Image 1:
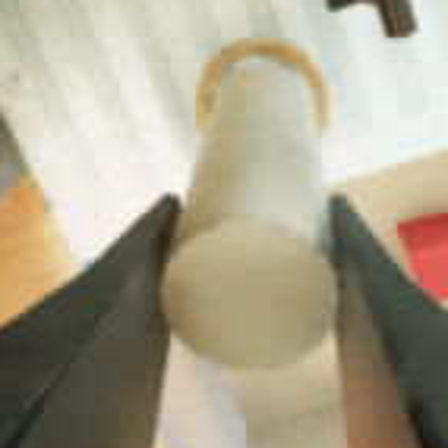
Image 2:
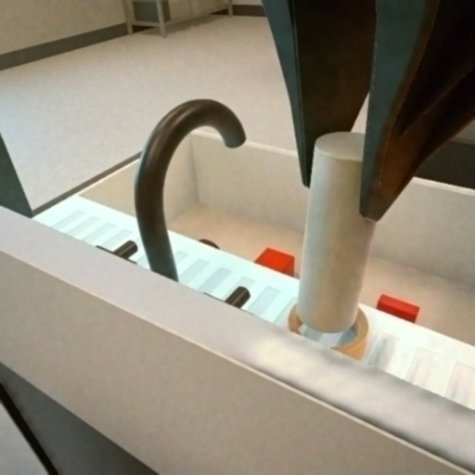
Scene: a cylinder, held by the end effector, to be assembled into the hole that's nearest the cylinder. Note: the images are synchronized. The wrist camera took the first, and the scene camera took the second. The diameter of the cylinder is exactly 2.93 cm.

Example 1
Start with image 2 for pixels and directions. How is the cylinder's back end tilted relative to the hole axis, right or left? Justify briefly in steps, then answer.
Leading end at (325, 312)
50 mm back along its center line: (339, 228)
If it were straight, that would be at (332, 230)
The difference has a component of 6.6 px right
At about 2.37 px/mm, that's 6.6 / 2.37 = 2.8 mm
Its back end leans asin(2.8 / 50) = 3° that way, so its leading end points left
So: Right
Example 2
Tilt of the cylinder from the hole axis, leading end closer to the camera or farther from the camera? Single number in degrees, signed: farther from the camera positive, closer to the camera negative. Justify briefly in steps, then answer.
If it were straight, the cylinder would be seen about 44° from end-on
It's seen about 47° from end-on
Its back end leans 47 - 44 = 3° farther from the camera, so its leading end points closer to the camera
So: -3
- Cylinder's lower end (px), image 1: (263, 111)
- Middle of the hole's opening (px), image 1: (262, 110)
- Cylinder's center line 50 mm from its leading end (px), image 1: (257, 191)
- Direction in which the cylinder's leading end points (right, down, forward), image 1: [0.05, -0.35, 0.94]
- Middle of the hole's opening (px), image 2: (327, 321)
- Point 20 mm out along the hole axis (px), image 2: (330, 292)
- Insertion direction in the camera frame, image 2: [0.06, 0.81, 0.59]
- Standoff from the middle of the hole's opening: 7.4 mm
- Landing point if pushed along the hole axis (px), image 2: (324, 322)
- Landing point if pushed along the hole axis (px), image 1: (263, 104)
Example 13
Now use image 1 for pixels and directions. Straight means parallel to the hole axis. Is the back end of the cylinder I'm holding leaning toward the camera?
No.
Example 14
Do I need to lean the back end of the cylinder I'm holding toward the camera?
Yes.
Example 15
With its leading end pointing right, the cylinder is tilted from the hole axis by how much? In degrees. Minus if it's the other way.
0
